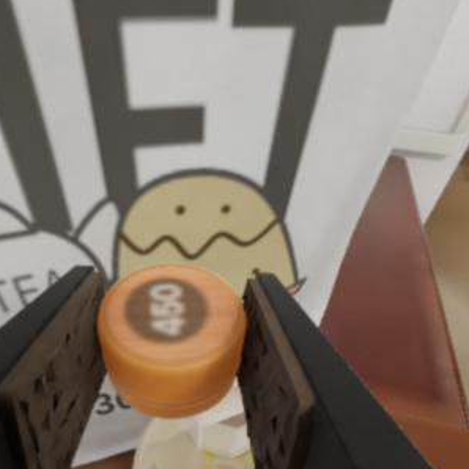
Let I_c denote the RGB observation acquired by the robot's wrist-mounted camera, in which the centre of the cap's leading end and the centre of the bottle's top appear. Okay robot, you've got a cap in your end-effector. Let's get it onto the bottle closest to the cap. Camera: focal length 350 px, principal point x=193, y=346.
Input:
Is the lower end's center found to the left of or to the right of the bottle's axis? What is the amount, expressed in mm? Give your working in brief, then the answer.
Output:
Lower end at x=173, y=360, bottle at x=229, y=388
Gap along the axis ≈ 11.3 mm
Pushed straight on, it lands at x=174, y=385
Its miss has a component of 54.9 px to the left
Scale that way ≈ 3.69 px/mm
Offset = 54.9 / 3.69 = 14.9 mm
Final answer: 14.9 mm left

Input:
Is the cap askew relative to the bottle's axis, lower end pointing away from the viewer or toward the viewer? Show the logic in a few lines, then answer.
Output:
If it were straight, the cap would be seen about 38° from end-on
It's seen about 34° from end-on
Its top leans 38 - 34 = 4° toward the viewer, so its lower end points away from the viewer
Final answer: away
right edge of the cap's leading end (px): x=237, y=364
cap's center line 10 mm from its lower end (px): x=172, y=335
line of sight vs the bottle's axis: 34 degrees
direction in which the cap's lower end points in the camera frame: [-0.04, 0.59, 0.80]
